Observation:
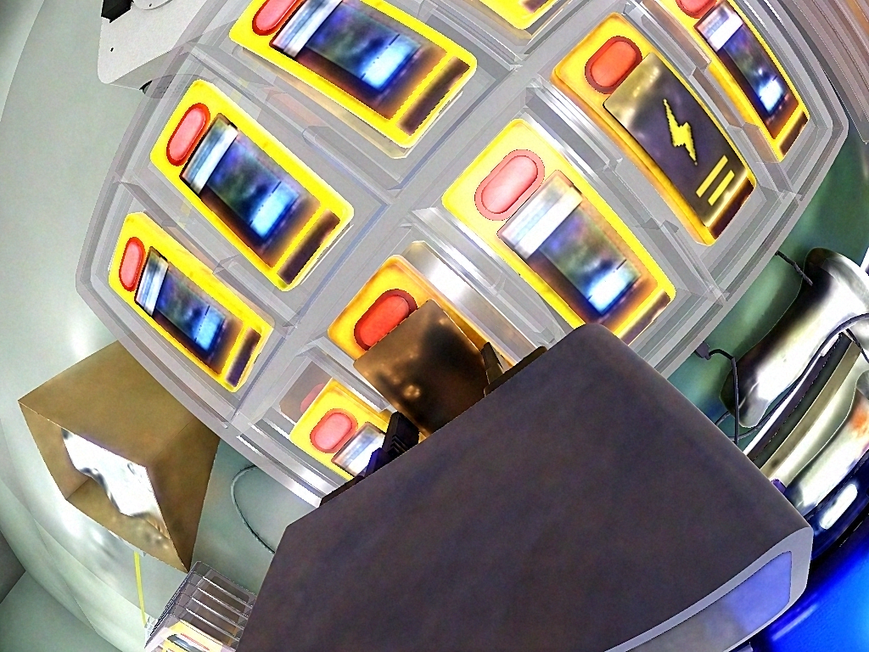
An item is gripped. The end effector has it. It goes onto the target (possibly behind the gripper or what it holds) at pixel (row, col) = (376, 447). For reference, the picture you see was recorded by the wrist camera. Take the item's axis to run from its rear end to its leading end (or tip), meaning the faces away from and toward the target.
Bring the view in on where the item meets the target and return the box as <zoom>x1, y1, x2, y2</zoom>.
<zoom>290, 180, 650, 540</zoom>
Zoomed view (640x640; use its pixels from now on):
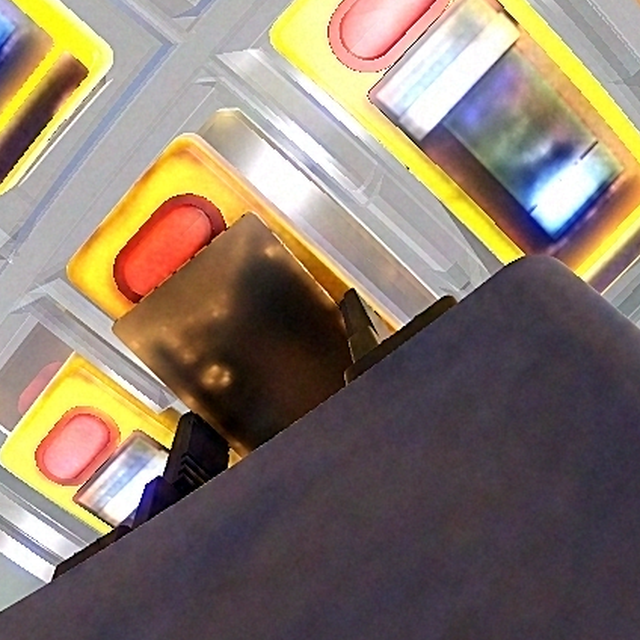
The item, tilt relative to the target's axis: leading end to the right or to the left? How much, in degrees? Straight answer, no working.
0.8° left
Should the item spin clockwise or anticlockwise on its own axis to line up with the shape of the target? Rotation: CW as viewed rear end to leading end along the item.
anticlockwise
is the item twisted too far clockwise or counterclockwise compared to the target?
clockwise
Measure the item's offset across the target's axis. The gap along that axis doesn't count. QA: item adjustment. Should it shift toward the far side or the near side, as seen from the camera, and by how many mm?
Near side, 4.5 mm
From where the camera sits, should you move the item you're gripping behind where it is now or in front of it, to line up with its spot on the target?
In front
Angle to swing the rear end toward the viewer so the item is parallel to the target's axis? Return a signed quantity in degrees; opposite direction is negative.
-0.2
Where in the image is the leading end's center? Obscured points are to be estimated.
[278, 375]
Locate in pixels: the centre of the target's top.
[279, 348]
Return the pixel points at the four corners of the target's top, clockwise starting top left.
[181, 132], [483, 410], [355, 512], [58, 274]
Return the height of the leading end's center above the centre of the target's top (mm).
8.6
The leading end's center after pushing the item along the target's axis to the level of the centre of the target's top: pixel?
[278, 361]
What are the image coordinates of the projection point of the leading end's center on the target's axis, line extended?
[279, 362]
